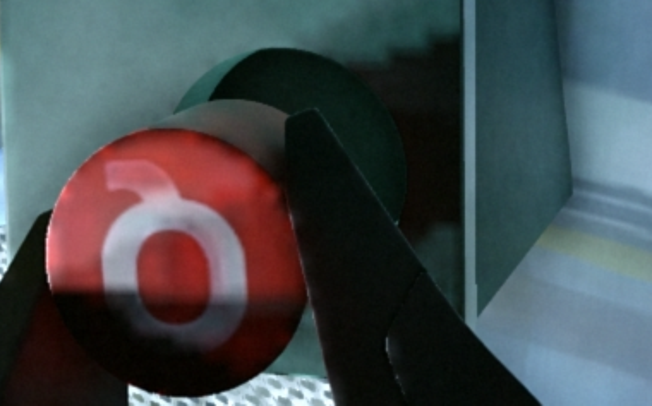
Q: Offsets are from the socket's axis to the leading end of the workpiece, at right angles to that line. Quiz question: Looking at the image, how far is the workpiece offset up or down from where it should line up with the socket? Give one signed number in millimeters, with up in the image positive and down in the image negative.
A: -5 mm
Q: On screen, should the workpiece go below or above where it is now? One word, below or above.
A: above
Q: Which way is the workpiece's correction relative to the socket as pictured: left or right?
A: Right
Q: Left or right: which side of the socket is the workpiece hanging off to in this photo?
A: left
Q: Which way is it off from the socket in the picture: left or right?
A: Left
